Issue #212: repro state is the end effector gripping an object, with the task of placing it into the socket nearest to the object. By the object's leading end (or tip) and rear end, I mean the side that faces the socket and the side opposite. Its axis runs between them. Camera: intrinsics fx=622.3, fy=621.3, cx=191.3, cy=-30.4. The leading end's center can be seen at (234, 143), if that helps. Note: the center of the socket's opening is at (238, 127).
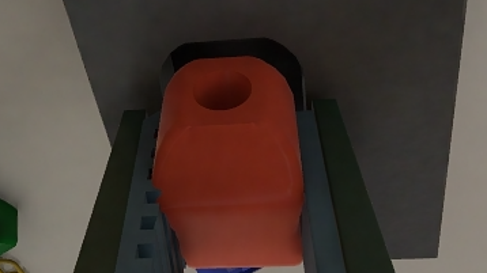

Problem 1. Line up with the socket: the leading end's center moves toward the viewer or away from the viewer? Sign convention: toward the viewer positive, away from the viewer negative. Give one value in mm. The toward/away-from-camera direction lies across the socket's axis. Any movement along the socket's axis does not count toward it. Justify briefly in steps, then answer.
Leading end at (234, 143), socket at (238, 127)
Gap along the axis ≈ 2.8 mm
Pushed straight in, it lands at (234, 129)
Its miss has a component of 2.1 px away from the viewer
Scale that way ≈ 4.26 px/mm
Offset = 2.1 / 4.26 = 0.5 mm
Answer: +0.5
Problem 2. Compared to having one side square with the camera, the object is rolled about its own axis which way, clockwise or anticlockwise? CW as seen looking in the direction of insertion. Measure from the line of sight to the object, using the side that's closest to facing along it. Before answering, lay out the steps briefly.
Across its leading end, its midline runs from (173, 146) to (296, 140)
Square to the camera, that would run from (173, 142) to (296, 145)
So it's rolled about 5° anticlockwise
Answer: anticlockwise
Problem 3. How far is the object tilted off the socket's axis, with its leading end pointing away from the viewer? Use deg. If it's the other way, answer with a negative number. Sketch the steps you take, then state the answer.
Leading end at (234, 143)
10 mm back along its center line: (234, 195)
If it were straight, that would be at (233, 198)
The difference has a component of 2.5 px toward the viewer
At about 4.34 px/mm, that's 2.5 / 4.34 = 0.6 mm
Its rear end leans asin(0.6 / 10) = 3° that way, so its leading end points away from the viewer
Answer: +3
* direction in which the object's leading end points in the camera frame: [0.06, -0.51, 0.86]
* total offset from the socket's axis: 0.8 mm
